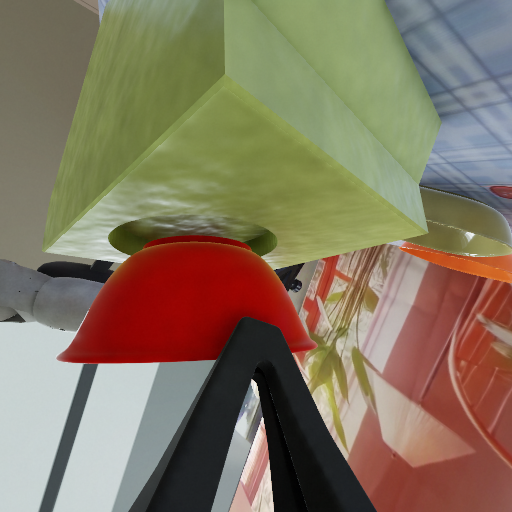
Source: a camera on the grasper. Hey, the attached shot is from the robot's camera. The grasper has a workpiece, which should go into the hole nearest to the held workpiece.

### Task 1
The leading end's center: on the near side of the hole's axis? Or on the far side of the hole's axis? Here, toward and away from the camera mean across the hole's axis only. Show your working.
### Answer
Leading end at (199, 252), hole at (197, 246)
Gap along the axis ≈ 0.9 mm
Pushed straight in, it lands at (199, 250)
Its miss has a component of 3.8 px to the far side
Scale that way ≈ 0.57 px/mm
Offset = 3.8 / 0.57 = 6.7 mm
=> far side
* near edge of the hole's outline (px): (197, 214)
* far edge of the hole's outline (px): (197, 265)
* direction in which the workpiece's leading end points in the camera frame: [-0.03, -0.97, 0.25]
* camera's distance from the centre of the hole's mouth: 14.6 cm
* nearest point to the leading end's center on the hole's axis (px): (197, 248)
